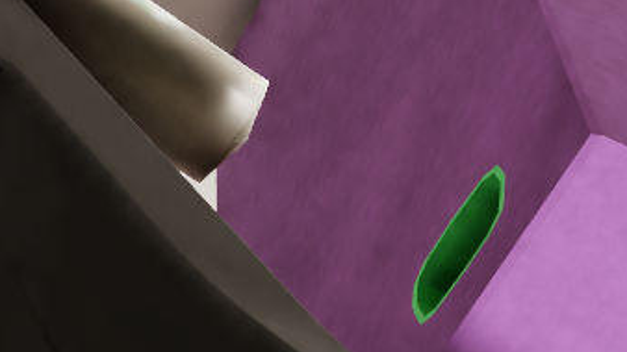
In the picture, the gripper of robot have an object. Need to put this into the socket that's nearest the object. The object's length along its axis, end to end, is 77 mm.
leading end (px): (246, 140)
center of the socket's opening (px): (458, 244)
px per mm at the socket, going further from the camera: 6.1
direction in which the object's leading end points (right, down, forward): [0.84, 0.53, 0.10]
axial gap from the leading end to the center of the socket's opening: 15 mm
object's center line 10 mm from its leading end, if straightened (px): (92, 75)
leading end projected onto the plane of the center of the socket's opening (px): (467, 233)
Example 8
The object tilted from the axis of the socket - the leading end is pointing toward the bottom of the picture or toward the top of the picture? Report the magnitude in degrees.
9° down
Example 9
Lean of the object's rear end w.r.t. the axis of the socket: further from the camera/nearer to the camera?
further
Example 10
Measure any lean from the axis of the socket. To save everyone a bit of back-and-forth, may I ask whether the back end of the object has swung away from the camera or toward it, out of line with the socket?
Away
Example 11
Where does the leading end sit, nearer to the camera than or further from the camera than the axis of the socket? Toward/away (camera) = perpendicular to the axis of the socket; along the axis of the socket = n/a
nearer
